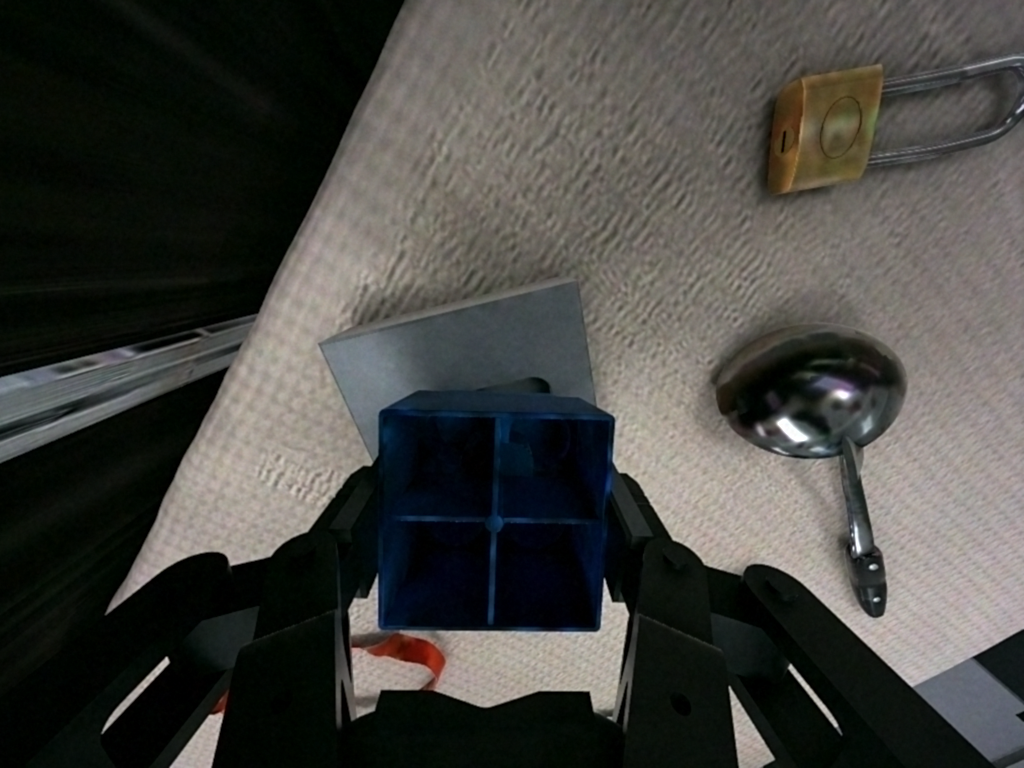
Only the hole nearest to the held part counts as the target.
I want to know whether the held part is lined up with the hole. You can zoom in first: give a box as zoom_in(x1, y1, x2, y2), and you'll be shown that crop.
zoom_in(330, 290, 730, 690)
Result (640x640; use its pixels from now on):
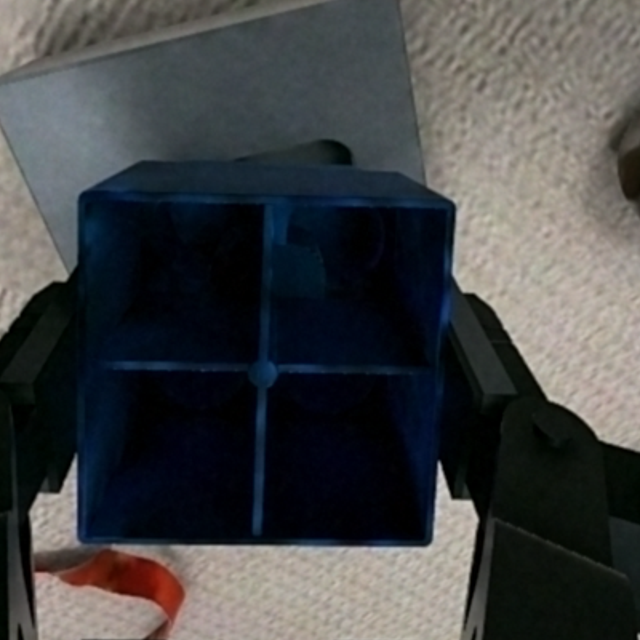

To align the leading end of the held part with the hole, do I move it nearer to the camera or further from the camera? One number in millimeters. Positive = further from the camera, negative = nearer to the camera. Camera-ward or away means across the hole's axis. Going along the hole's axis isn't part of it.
-0.1

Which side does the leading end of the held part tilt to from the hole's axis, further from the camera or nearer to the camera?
Further

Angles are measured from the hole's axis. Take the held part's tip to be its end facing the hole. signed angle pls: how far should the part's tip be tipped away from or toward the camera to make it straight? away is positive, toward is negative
-16°

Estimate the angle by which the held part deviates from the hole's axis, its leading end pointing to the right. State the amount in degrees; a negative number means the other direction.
1

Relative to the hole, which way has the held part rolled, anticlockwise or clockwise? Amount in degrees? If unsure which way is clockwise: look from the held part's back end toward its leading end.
Clockwise, 16 degrees

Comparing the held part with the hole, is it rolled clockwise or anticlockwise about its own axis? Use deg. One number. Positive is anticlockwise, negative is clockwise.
-16
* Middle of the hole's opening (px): x=269, y=251
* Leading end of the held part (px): x=268, y=271
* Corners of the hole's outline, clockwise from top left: x=136, y=181, x=350, y=132, x=386, y=313, x=200, y=351
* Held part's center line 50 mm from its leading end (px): x=263, y=359
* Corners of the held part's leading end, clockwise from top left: x=162, y=158, x=380, y=166, x=368, y=378, x=158, y=373
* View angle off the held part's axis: 18 degrees
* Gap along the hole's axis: 10.0 mm
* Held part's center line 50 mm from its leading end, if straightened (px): x=264, y=425
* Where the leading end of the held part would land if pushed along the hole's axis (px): x=268, y=251
